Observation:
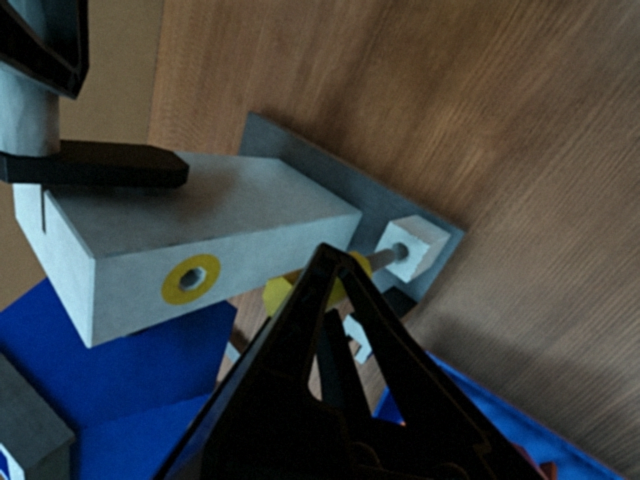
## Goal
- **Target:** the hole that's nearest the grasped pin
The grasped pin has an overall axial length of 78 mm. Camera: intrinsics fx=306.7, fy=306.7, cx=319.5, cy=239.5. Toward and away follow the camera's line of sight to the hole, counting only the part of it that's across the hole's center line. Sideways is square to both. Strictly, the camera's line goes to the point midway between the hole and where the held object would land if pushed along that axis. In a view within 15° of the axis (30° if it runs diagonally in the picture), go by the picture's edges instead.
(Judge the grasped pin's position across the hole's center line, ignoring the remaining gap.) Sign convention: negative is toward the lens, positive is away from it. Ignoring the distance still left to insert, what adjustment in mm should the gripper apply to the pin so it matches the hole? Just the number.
1.7
